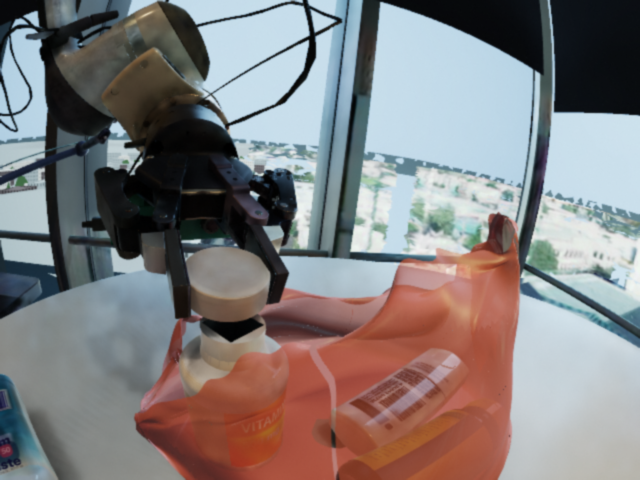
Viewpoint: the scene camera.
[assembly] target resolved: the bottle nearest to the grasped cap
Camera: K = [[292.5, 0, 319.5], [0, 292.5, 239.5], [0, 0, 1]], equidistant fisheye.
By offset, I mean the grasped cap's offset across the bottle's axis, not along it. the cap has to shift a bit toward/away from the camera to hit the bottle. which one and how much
toward, 6 mm
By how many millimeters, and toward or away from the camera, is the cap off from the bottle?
6 mm away from the camera.
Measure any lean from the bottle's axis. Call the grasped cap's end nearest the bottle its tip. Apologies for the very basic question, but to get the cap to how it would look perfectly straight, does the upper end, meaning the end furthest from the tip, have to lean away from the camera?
Yes
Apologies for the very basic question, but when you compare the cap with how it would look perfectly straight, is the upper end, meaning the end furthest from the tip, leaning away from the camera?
No
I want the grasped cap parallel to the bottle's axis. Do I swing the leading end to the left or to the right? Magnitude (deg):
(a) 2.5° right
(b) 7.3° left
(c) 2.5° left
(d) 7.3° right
a
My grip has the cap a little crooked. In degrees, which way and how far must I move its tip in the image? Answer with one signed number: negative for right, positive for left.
-2.5°
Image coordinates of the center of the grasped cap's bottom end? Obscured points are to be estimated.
(225,292)
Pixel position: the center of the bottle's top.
(232,323)
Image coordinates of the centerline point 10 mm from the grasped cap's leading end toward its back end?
(226,274)
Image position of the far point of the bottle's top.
(232,307)
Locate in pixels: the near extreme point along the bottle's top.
(233,343)
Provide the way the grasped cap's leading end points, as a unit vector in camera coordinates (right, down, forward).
[-0.22, 0.87, 0.44]
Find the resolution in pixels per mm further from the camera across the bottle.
1.2
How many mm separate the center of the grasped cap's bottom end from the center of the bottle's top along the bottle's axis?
13 mm
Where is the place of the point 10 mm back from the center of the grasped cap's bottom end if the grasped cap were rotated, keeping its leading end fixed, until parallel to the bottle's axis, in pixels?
(225,272)
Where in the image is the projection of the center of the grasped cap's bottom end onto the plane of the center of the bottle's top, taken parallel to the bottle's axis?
(225,316)
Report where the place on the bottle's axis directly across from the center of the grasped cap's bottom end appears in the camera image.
(232,298)
